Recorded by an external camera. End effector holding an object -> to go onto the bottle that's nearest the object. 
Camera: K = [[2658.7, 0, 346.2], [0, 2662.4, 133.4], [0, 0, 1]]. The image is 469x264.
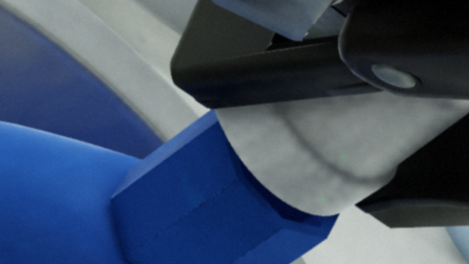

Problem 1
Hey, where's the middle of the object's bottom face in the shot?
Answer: (284, 119)
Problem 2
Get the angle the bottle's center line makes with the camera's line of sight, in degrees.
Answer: 59
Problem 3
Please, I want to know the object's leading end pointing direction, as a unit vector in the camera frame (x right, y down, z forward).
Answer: [-0.72, 0.47, 0.52]
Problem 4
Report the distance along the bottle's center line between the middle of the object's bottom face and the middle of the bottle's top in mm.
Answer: 2.7 mm
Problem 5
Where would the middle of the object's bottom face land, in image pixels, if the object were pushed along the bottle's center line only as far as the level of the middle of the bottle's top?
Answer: (268, 131)
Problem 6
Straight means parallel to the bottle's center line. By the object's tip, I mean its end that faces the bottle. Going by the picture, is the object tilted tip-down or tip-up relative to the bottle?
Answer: tip-up
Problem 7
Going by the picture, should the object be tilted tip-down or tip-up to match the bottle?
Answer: tip-down
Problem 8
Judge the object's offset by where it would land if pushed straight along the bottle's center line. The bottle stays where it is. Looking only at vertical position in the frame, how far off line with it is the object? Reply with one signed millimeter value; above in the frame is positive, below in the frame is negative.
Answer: +4.1 mm
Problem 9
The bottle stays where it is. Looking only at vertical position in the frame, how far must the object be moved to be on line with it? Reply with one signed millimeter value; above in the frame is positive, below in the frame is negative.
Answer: -4.1 mm
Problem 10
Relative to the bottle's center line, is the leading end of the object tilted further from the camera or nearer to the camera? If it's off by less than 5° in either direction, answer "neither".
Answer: neither
